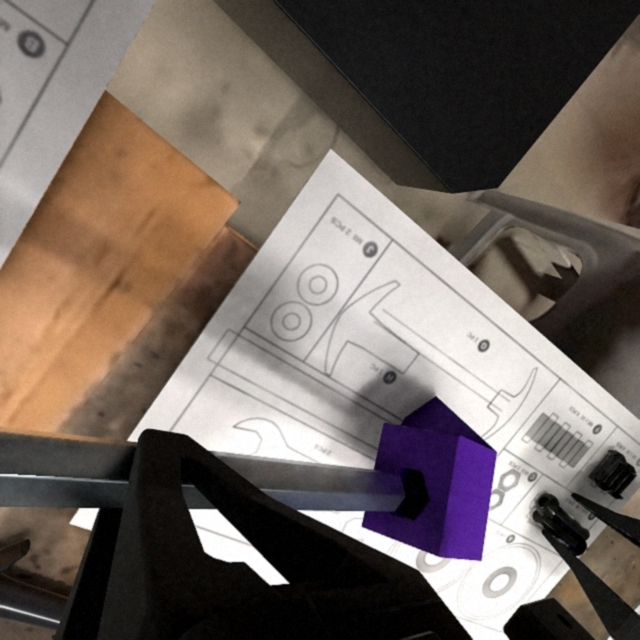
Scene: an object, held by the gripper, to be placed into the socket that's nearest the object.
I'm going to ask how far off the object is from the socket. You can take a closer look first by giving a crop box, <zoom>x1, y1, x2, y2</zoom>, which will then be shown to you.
<zoom>270, 410, 450, 590</zoom>
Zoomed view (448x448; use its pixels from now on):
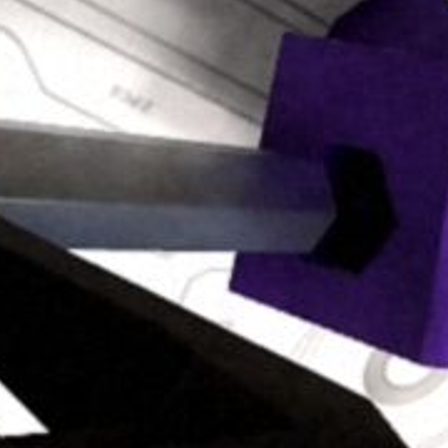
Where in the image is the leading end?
[296, 201]
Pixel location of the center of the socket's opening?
[338, 206]
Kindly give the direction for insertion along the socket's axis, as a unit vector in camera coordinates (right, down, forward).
[0.67, 0.38, 0.64]
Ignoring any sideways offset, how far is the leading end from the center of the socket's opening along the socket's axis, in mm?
3.5 mm
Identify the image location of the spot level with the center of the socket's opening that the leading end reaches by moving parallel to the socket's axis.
[307, 203]
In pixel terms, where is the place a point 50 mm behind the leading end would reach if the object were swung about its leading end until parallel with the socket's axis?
[114, 157]
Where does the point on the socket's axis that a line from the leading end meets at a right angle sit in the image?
[327, 204]
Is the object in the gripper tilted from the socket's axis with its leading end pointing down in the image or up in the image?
up
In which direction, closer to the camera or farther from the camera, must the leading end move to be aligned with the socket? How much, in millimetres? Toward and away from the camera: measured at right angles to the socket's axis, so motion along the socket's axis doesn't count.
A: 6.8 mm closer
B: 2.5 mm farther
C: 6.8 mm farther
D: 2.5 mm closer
A
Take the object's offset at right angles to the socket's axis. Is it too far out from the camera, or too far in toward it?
Too far out from the camera, 6.8 mm.
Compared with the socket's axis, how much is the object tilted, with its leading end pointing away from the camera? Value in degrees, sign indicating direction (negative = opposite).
1
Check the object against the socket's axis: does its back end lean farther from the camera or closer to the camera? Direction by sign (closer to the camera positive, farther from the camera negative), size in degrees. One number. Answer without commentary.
1
